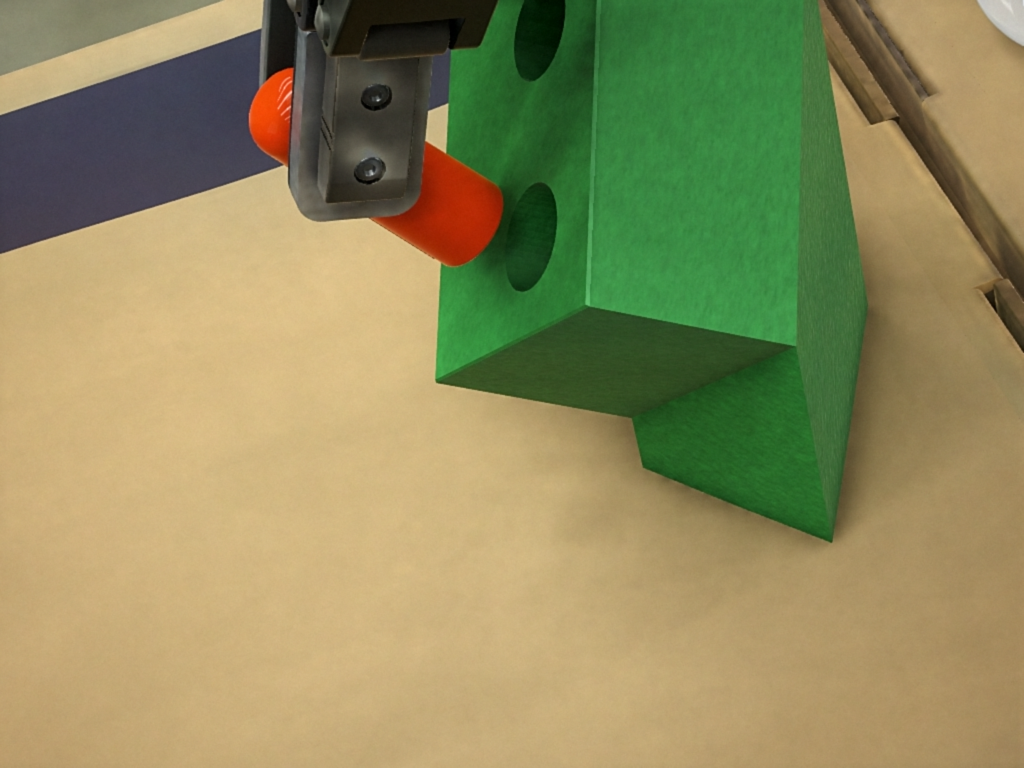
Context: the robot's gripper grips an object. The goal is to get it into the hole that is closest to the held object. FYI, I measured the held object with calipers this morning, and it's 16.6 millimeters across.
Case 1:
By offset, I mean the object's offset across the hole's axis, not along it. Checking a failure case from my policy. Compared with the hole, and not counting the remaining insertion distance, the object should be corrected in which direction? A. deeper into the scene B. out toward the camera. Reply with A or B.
B

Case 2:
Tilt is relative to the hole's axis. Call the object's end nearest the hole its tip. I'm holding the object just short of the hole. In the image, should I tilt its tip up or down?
Up

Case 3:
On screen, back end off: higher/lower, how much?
Higher, 17°

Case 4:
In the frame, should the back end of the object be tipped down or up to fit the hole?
down

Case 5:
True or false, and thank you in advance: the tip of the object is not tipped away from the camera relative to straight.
False
